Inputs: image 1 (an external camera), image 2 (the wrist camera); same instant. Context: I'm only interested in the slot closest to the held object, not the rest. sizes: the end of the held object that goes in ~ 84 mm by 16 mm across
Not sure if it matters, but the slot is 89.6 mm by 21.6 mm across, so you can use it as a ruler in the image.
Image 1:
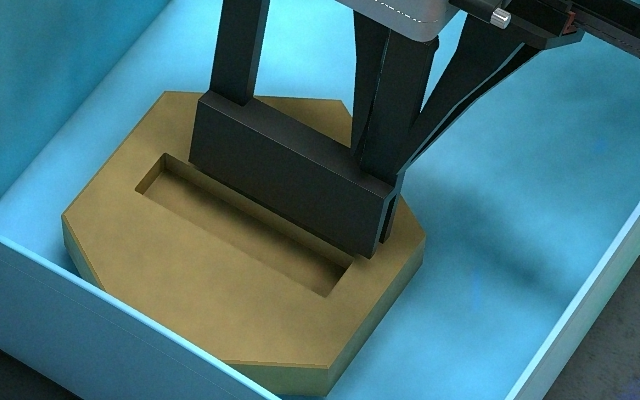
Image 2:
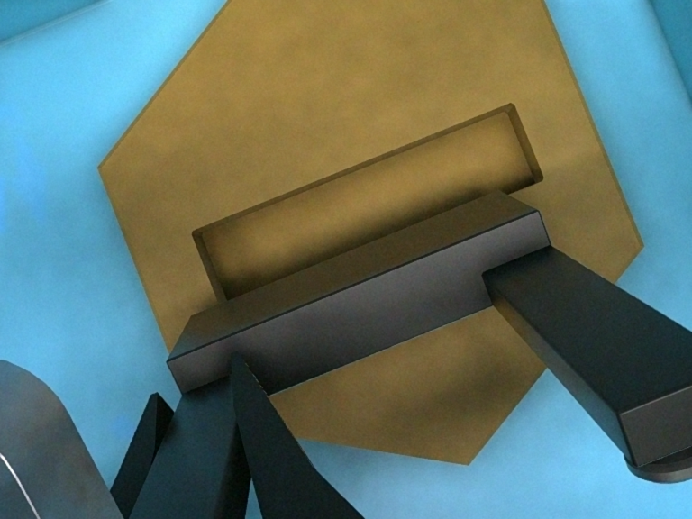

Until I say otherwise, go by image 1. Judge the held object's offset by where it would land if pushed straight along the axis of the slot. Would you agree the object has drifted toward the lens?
No

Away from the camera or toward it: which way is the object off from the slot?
away

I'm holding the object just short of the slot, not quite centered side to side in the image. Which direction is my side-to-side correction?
Leftward.

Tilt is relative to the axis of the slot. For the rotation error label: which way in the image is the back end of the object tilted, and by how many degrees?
Right, 7°

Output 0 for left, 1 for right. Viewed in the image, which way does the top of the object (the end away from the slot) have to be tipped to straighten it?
0

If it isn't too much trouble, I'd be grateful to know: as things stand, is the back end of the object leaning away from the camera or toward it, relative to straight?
Away

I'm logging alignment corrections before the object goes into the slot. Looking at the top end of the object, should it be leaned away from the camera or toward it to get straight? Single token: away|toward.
toward

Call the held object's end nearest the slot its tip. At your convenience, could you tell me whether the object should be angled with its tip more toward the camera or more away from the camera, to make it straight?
Away
